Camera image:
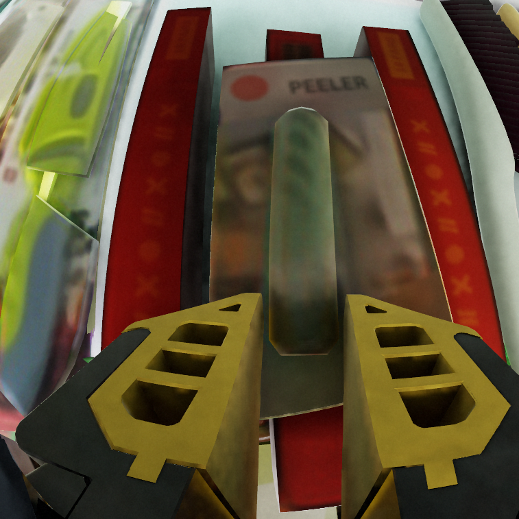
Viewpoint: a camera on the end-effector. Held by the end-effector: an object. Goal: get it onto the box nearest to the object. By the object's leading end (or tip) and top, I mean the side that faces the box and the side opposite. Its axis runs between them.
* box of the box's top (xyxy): [265, 28, 375, 513]
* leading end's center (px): (308, 202)
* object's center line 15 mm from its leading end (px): (308, 180)
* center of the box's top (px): (306, 210)
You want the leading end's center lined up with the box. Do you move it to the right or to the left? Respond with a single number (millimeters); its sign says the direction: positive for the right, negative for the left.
0.1
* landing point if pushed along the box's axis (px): (305, 210)
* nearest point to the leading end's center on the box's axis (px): (308, 202)
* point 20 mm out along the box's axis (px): (314, 183)
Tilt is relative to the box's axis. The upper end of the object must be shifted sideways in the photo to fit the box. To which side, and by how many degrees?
Right, 7°
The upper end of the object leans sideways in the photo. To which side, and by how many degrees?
Left, 7°
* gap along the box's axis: 6.4 mm
